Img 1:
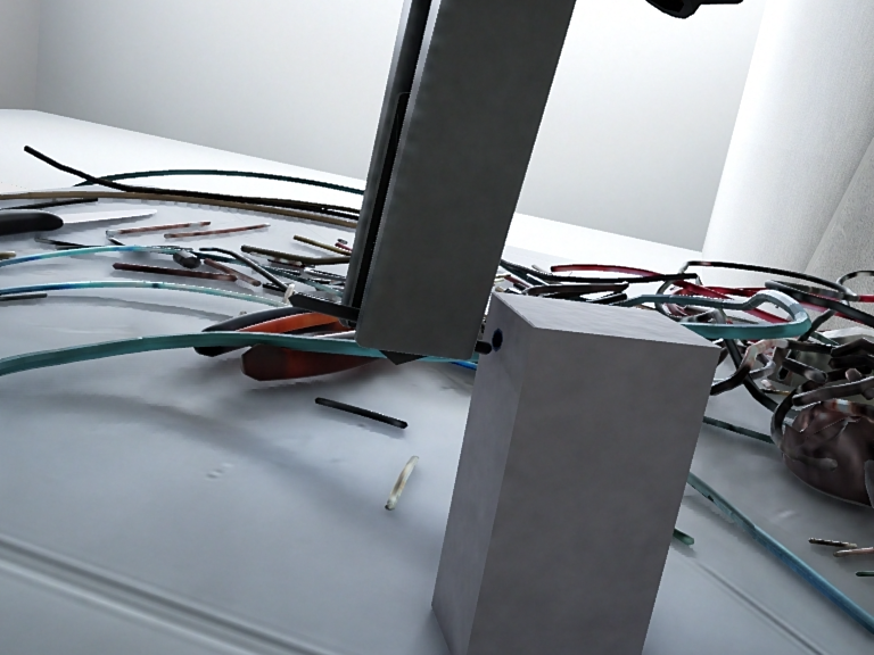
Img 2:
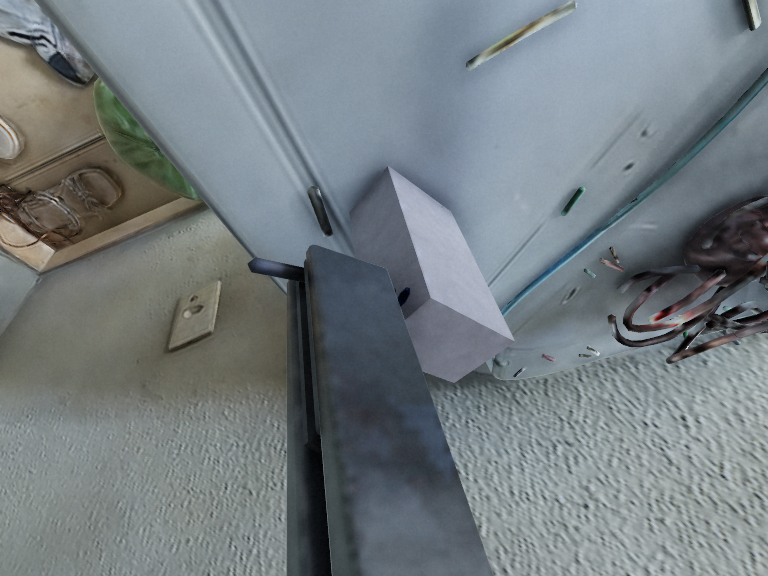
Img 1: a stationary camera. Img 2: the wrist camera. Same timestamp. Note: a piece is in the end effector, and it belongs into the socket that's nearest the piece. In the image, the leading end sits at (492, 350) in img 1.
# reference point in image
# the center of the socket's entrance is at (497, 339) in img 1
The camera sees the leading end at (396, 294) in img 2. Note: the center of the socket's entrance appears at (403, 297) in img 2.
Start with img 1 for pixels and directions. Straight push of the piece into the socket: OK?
No. Swing the piece's back end 8° toward the bottom of the picture and 10° away from the viewer, pivoting on its leading end. Move the piece 2.4 mm toward the top of the picture and 1.0 mm away from the viewer. Then guide it straight in.
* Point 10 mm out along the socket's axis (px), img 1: (455, 335)
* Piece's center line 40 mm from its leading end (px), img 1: (327, 308)
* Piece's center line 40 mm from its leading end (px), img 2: (279, 270)
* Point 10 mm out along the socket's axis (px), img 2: (379, 285)
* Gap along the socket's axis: 1.3 mm
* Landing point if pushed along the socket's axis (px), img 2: (398, 295)
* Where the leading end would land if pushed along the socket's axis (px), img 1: (497, 350)
